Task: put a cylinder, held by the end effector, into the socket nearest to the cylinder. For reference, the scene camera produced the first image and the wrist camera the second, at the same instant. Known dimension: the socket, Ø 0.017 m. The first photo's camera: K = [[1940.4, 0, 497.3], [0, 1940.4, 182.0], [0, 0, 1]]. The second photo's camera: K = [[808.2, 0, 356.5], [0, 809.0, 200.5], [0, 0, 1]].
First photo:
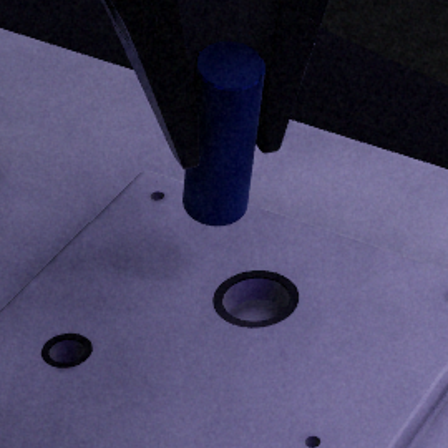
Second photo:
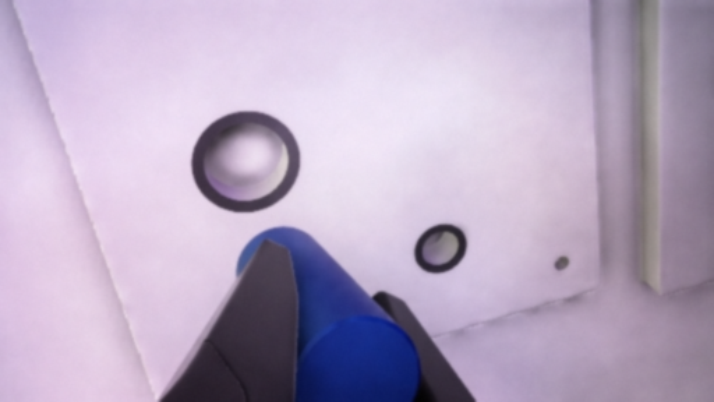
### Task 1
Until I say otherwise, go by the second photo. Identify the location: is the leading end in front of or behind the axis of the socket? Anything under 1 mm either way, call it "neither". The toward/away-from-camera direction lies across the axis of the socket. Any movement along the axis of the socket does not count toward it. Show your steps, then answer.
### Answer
The second photo: leading end at [281, 270], socket at [246, 163]
The first photo: leading end at [215, 202], socket at [256, 298]
Let g be the gap along the axis, d the offset away from the second photo's camera, and s the offset to the right in the second photo
s ≈ -0.1 mm
In the second photo it looks 19.8 mm out along the axis: 0.38 g + 0.93 d = 19.8
In the first photo it looks 24.5 mm out along the axis: 0.74 g + 0.33 d - 0.58 s = 24.5
Solving: g = 28.8 mm, d = 9.5 mm
Answer: Behind

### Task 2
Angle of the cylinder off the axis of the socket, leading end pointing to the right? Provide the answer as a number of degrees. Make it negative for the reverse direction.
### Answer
-6

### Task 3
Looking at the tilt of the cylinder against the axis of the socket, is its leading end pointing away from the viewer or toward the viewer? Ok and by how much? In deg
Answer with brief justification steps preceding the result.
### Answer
If it were straight, the cylinder would be seen about 30° from end-on
It's seen about 19° from end-on
Its rear end leans 30 - 19 = 11° toward the viewer, so its leading end points away from the viewer
Answer: 11° away
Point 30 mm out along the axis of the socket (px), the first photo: [250, 208]
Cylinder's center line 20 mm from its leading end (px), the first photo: [221, 149]
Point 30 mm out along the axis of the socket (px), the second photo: [267, 227]
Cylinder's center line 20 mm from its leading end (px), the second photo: [305, 305]
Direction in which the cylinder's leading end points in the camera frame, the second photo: [-0.28, -0.19, 0.94]
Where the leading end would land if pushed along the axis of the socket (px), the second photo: [260, 205]
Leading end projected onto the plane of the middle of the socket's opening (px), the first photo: [222, 288]

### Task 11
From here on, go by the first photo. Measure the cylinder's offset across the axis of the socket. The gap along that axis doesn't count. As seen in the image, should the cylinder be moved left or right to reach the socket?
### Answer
Right

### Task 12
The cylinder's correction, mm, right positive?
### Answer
8.4 mm
